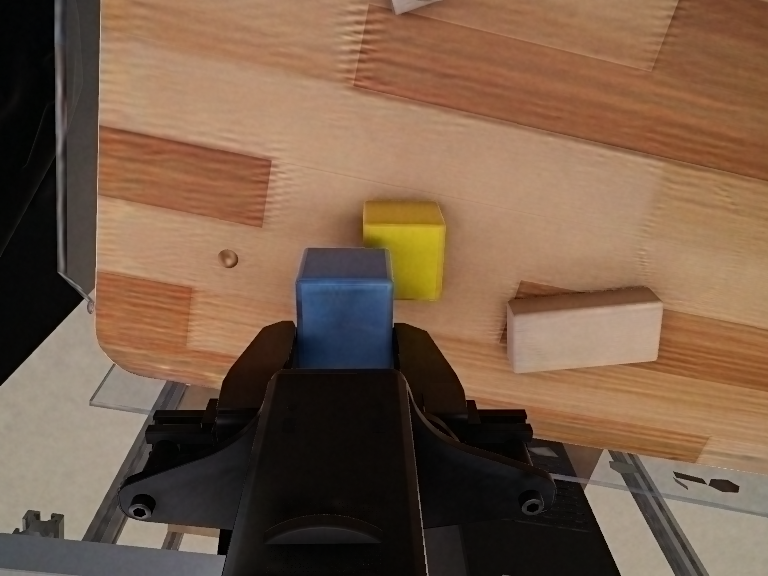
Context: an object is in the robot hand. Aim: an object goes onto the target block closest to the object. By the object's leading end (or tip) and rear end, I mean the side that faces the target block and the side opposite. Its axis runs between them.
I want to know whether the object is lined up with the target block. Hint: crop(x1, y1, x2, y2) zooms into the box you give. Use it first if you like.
crop(170, 100, 520, 450)
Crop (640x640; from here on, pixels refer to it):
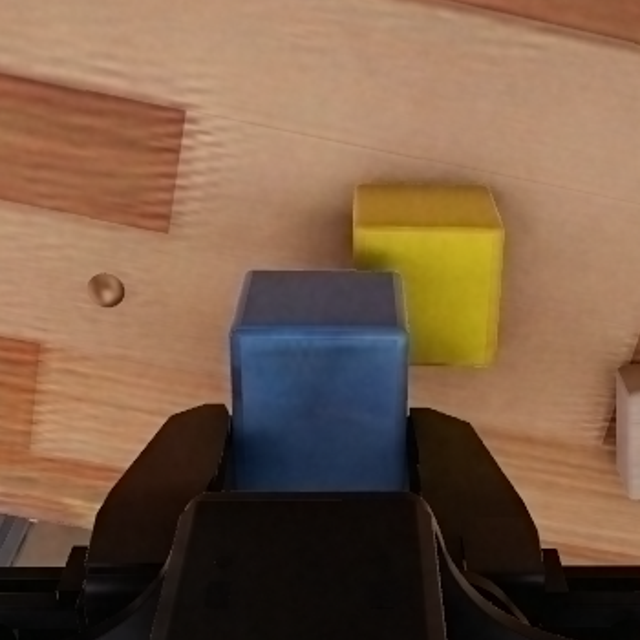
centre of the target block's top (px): (427, 300)
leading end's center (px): (323, 412)
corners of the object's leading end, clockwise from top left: (243, 266), (402, 268), (394, 541), (253, 541)
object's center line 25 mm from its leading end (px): (320, 480)
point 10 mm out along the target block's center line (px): (429, 320)
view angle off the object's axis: 29°
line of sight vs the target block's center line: 23°
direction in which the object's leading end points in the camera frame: [-0.03, -0.42, 0.91]
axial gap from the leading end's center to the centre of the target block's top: 12 mm
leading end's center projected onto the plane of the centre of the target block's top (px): (325, 384)
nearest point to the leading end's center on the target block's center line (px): (430, 325)
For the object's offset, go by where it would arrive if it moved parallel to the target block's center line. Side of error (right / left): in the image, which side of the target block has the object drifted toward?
Left
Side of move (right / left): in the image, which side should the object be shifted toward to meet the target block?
Right
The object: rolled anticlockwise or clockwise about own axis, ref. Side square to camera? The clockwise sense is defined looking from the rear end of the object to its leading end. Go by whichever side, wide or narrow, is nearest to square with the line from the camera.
anticlockwise
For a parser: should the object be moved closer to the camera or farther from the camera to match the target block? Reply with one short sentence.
It should be moved closer to the camera.
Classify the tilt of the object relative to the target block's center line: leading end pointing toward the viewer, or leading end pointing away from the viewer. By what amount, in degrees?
0°
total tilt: 1°
